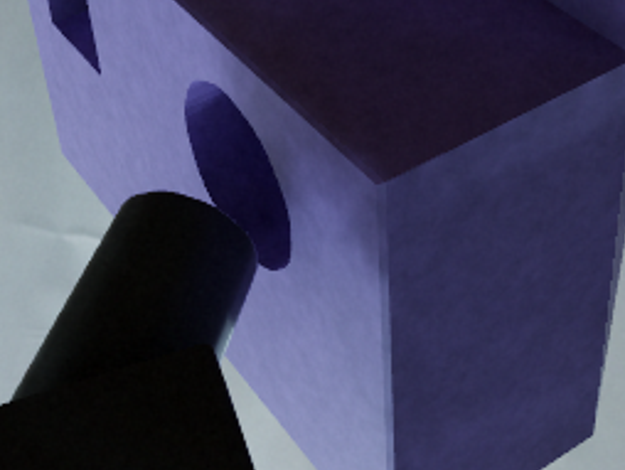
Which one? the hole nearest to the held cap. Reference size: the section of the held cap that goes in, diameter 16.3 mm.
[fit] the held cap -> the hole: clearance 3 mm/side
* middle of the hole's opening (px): (235,176)
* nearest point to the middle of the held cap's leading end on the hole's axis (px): (165,208)
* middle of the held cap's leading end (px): (190,234)

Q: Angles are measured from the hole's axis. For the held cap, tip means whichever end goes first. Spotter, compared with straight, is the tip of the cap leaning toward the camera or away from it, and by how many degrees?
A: Away from the camera, 21°
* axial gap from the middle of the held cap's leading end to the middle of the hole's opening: 8.4 mm
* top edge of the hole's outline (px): (192,81)

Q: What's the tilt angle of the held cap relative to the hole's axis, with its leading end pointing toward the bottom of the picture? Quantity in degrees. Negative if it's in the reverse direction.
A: -33

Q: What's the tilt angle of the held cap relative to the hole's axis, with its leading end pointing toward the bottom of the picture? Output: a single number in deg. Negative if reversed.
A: -33
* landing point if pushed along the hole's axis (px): (261,200)

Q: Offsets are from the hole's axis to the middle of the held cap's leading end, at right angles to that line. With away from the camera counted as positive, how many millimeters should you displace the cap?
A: 4.1 mm

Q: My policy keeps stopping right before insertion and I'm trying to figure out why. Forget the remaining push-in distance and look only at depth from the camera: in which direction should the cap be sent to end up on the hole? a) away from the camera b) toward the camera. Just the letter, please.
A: a
